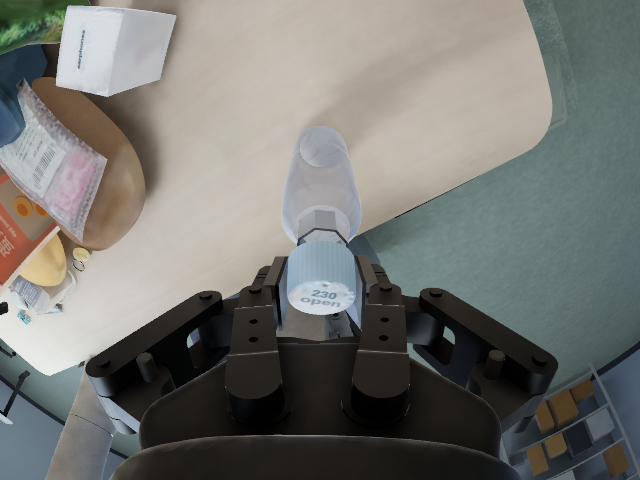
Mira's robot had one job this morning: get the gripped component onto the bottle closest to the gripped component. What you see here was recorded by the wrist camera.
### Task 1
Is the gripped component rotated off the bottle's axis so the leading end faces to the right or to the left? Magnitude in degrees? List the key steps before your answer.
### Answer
Leading end at [321, 261]
20 mm back along its center line: [321, 295]
If it were straight, that would be at [321, 288]
The difference has a component of 0.6 px to the left
At about 2.15 px/mm, that's 0.6 / 2.15 = 0.3 mm
Its back end leans asin(0.3 / 20) = 1° that way, so its leading end points to the right
Answer: right, 1°
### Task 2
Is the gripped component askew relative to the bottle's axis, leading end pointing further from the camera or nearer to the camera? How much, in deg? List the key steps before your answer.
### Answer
If it were straight, the gripped component would be seen about 39° from end-on
It's seen about 52° from end-on
Its back end leans 52 - 39 = 13° further from the camera, so its leading end points nearer to the camera
Answer: nearer, 13°
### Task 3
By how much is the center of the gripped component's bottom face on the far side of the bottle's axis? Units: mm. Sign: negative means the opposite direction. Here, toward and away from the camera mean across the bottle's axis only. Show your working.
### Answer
Leading end at [321, 261], bottle at [322, 250]
Gap along the axis ≈ 6.5 mm
Pushed straight on, it lands at [321, 253]
Its miss has a component of 3.8 px further from the camera
Scale that way ≈ 1.52 px/mm
Offset = 3.8 / 1.52 = 2.5 mm
Answer: 2.5
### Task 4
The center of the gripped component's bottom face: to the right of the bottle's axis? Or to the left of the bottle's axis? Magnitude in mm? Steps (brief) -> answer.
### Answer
Leading end at [321, 261], bottle at [322, 250]
Gap along the axis ≈ 6.5 mm
Pushed straight on, it lands at [321, 253]
Its miss has a component of 1.1 px to the left
Scale that way ≈ 1.91 px/mm
Offset = 1.1 / 1.91 = 0.6 mm
Answer: left, 0.6 mm
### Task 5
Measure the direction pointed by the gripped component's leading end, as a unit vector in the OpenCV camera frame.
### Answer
[0.00, -0.75, 0.67]
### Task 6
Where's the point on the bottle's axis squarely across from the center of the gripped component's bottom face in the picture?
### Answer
[322, 257]
